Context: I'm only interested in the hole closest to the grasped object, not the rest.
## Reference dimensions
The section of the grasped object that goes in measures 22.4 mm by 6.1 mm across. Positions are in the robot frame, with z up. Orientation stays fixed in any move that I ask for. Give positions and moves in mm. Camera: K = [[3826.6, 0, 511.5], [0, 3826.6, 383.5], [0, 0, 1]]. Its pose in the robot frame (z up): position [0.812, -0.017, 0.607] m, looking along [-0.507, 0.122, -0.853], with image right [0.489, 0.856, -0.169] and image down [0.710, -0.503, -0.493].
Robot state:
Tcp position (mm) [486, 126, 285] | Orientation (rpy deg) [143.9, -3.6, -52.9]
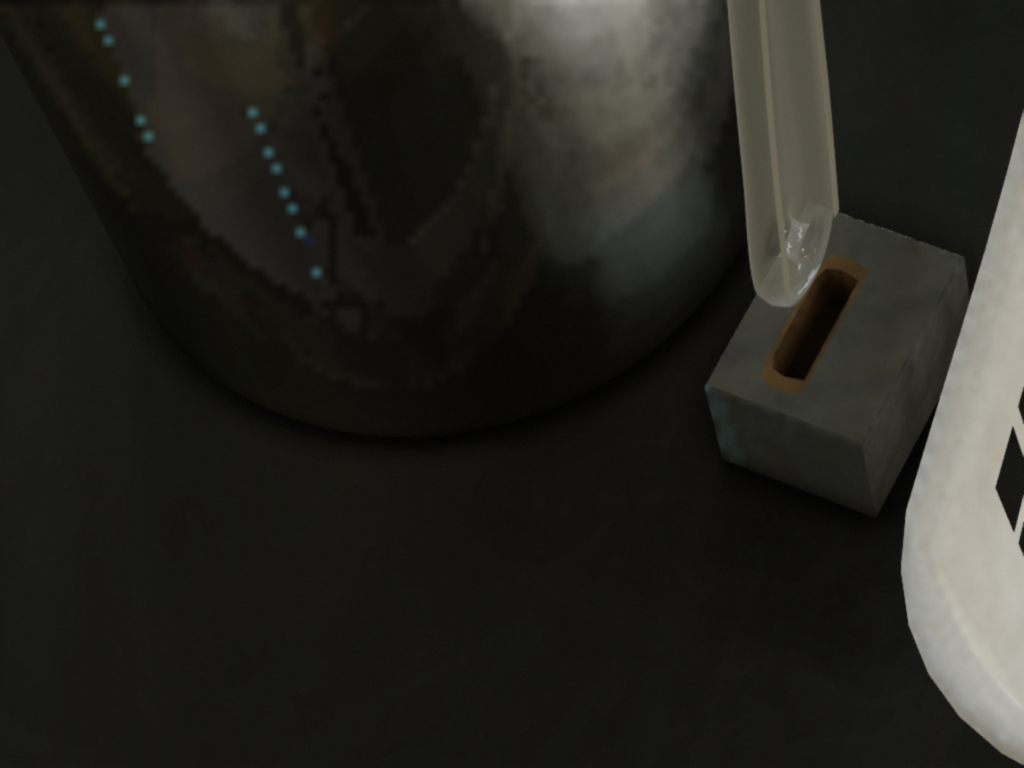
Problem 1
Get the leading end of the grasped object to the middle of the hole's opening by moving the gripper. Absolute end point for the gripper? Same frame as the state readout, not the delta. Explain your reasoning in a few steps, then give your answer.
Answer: Now at [486, 126, 285]
Move by [-12, 6, -36]
x: 486 - 12 = 474
y: 126 + 6 = 132
z: 285 - 36 = 249
=> [474, 132, 249]
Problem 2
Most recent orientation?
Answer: [143.9, -3.6, -52.9]
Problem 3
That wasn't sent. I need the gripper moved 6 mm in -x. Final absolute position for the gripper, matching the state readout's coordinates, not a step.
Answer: [480, 126, 285]
